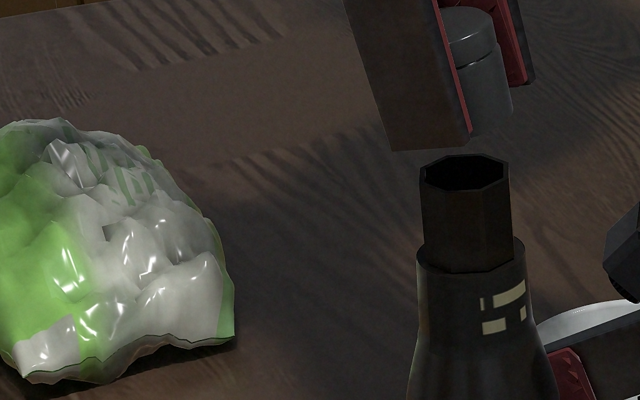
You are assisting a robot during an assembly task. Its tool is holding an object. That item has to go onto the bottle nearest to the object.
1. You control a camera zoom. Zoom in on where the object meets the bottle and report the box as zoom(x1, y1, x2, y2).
zoom(370, 60, 540, 230)
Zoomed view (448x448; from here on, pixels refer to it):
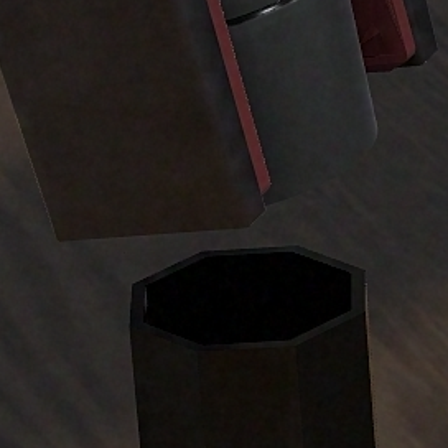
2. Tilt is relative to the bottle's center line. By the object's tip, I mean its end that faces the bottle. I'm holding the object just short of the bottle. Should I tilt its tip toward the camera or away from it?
Away from the camera.
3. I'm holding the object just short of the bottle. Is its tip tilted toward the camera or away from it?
Toward the camera.
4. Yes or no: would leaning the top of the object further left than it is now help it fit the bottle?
no
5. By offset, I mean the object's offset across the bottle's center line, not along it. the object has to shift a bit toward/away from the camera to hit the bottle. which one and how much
away, 6.0 mm
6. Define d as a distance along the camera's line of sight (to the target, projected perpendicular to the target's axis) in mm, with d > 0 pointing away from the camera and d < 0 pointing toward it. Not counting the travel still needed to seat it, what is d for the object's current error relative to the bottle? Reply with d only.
-6.0
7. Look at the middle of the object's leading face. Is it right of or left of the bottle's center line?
Left
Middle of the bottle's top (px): (247, 297)
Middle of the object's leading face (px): (224, 159)
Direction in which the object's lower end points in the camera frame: [0.22, 0.90, 0.36]
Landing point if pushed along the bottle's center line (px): (238, 323)
